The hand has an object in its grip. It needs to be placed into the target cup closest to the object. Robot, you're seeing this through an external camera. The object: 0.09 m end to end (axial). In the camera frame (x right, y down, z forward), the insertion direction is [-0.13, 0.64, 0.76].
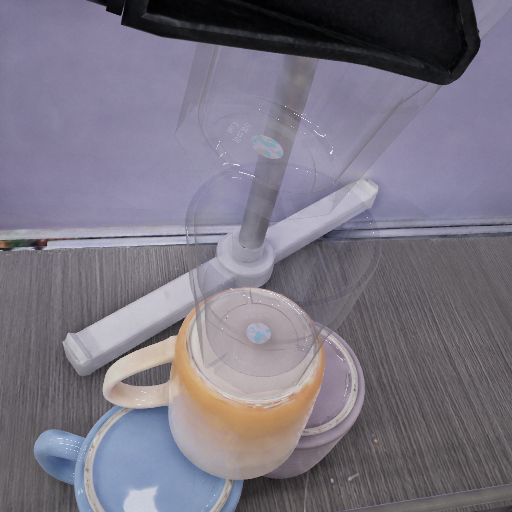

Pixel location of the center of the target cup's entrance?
(284, 226)
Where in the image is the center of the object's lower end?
(261, 158)
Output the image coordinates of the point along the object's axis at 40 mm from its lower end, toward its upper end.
(308, 67)
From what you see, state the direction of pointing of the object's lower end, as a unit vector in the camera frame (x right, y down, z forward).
[-0.38, 0.63, 0.67]
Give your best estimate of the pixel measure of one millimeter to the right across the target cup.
2.4
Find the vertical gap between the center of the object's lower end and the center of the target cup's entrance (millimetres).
32.6 mm
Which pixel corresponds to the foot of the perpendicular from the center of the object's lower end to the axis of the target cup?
(299, 167)
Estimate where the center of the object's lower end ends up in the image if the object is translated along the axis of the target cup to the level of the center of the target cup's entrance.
(250, 218)
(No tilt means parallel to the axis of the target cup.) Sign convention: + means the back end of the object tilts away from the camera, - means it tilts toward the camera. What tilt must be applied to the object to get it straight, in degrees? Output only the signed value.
-5
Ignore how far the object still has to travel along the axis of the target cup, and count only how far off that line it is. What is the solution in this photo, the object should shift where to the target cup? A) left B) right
B
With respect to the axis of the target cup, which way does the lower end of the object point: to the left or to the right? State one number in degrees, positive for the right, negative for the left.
-14
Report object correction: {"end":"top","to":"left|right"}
{"end":"top","to":"left"}
